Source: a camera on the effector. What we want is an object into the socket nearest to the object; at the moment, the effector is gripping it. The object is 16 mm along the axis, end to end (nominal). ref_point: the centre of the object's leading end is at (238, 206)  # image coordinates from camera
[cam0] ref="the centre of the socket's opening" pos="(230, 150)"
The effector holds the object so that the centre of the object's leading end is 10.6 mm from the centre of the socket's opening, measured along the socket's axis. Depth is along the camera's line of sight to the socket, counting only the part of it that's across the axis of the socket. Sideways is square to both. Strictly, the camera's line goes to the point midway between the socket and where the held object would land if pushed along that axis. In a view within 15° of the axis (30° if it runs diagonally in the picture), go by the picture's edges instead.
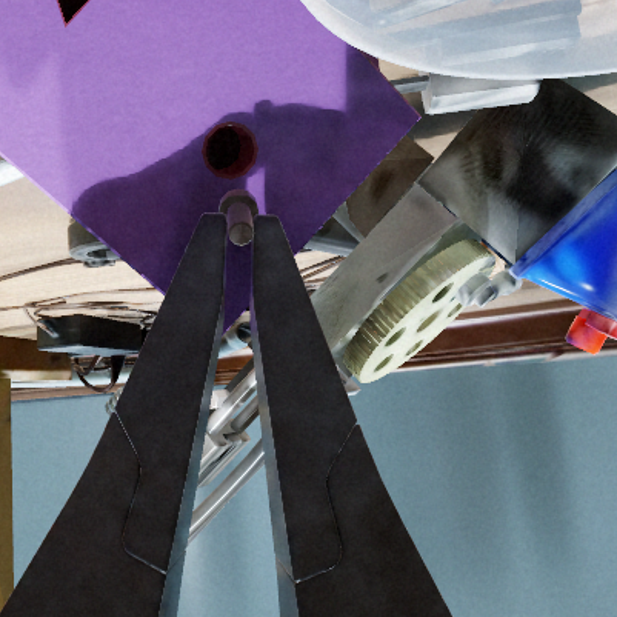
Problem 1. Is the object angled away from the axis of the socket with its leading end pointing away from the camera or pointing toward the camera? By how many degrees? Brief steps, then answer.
Leading end at (238, 206)
10 mm back along its center line: (240, 222)
If it were straight, that would be at (254, 216)
The difference has a component of 9.5 px toward the camera
At about 5.92 px/mm, that's 9.5 / 5.92 = 1.6 mm
Its back end leans asin(1.6 / 10) = 9° that way, so its leading end points away from the camera
=> Away, 9°

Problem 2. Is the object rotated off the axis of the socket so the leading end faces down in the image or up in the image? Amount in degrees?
Up, 11°
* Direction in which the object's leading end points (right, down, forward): [0.03, -0.28, 0.96]
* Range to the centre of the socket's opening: 13.4 cm
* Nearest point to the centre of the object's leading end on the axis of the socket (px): (245, 155)
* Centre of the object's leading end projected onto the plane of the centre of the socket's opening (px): (223, 197)
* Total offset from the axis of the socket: 9.0 mm
